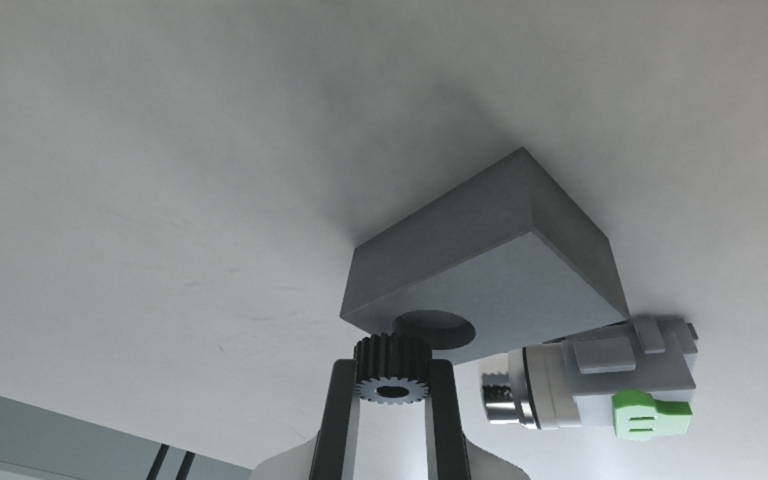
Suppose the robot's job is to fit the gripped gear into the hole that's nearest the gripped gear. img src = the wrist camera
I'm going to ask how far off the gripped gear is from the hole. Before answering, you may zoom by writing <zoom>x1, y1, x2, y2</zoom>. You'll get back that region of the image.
<zoom>300, 200, 560, 460</zoom>
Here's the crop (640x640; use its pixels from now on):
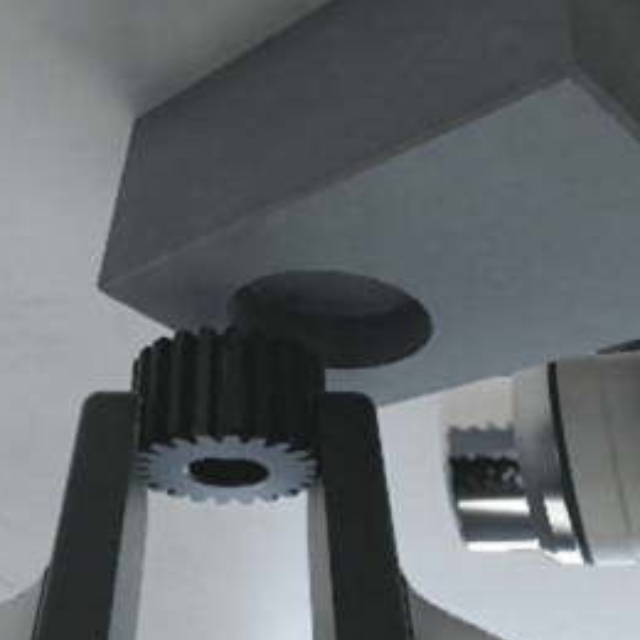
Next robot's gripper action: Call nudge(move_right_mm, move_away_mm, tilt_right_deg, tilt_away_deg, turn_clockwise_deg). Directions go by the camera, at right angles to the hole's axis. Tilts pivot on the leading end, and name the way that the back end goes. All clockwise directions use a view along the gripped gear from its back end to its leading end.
nudge(10.6, -3.9, -6, 0, 0)
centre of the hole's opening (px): (327, 323)
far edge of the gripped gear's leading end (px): (228, 406)
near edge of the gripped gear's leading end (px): (229, 323)
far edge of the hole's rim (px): (319, 368)
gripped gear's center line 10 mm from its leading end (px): (226, 455)
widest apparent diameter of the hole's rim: 208 px
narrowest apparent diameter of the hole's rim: 97 px
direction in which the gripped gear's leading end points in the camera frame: [0.03, -0.77, 0.64]
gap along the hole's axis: 4.9 mm
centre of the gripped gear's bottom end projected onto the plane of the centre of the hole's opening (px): (233, 328)
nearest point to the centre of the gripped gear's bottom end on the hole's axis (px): (324, 364)
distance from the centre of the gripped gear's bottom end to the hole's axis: 11.3 mm
